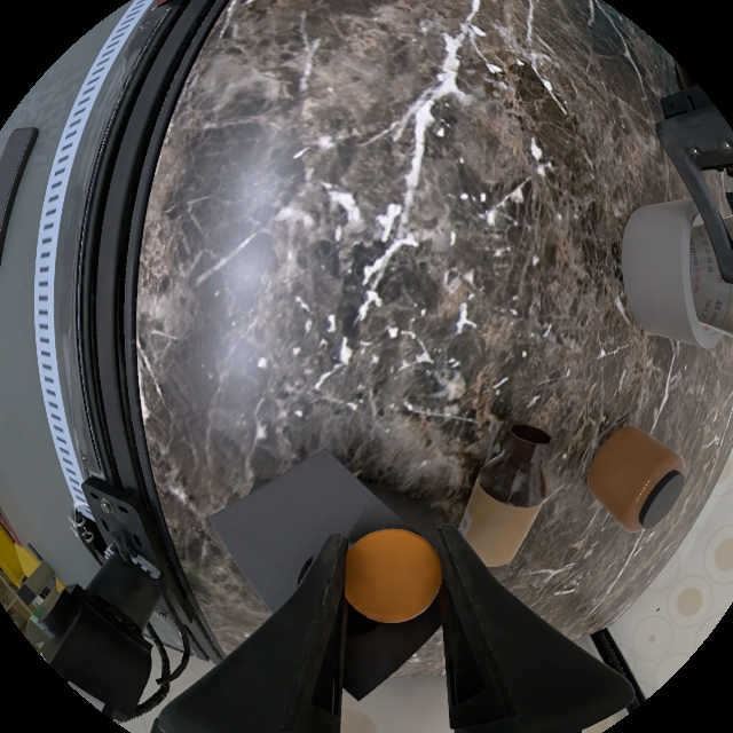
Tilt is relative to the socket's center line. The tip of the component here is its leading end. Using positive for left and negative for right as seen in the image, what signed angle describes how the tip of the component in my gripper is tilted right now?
-12°
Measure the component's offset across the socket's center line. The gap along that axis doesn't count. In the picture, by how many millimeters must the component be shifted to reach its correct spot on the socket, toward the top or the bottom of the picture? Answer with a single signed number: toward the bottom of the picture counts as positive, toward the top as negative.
+2.5 mm
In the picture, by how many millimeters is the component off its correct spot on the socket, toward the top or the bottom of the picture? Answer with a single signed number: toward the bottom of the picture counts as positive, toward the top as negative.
-2.5 mm
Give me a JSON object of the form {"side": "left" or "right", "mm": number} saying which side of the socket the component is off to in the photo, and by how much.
{"side": "right", "mm": 15.2}
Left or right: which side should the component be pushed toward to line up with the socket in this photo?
left
